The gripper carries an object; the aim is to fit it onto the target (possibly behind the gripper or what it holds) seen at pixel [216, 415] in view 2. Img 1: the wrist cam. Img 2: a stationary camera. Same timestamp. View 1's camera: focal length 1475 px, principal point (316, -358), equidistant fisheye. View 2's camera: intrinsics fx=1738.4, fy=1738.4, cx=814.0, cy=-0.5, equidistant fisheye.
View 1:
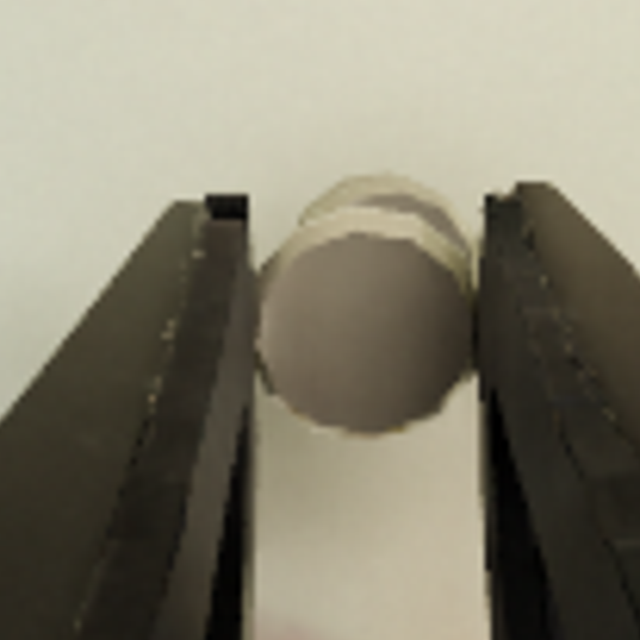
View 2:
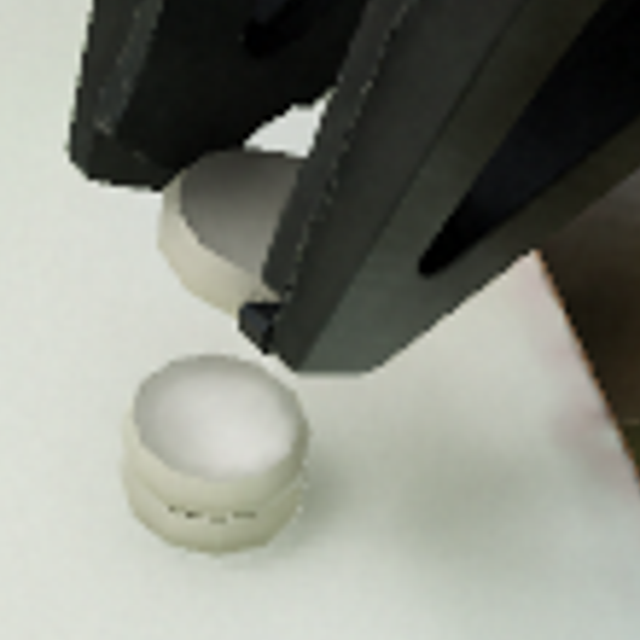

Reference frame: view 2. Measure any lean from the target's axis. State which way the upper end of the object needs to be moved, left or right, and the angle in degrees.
Left, 7.4 degrees

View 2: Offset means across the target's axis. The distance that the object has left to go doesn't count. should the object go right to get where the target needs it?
no

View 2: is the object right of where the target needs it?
yes

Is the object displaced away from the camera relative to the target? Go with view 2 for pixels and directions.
No

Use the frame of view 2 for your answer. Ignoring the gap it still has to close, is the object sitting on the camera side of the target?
Yes

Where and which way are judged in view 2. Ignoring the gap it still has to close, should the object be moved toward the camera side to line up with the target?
No
